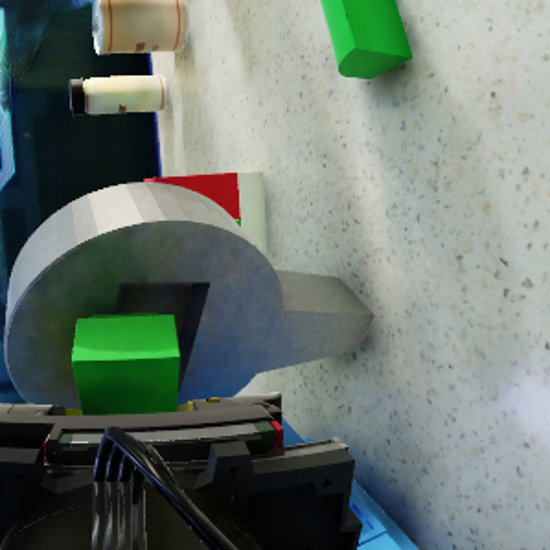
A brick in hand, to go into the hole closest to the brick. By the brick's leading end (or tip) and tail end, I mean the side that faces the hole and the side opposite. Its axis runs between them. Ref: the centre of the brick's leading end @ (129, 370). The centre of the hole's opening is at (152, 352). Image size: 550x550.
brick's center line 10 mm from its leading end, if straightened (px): (134, 390)
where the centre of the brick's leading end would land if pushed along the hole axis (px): (127, 365)
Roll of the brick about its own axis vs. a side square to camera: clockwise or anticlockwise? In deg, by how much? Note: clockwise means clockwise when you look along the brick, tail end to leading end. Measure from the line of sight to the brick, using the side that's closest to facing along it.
2° anticlockwise
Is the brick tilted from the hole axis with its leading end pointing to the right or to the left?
right
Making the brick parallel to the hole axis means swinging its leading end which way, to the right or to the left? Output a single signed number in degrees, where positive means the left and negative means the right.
10
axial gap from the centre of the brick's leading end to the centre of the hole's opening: 3.0 mm
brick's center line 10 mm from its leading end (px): (129, 391)
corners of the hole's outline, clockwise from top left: (119, 283), (210, 282), (175, 403), (102, 408)
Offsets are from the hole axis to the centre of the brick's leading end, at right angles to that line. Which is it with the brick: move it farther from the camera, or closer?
Move it closer to the camera, 3.3 mm.
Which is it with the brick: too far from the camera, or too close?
Too far from the camera, 3.3 mm.
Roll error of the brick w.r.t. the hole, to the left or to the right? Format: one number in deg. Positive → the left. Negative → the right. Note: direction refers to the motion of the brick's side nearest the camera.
10
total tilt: 10°
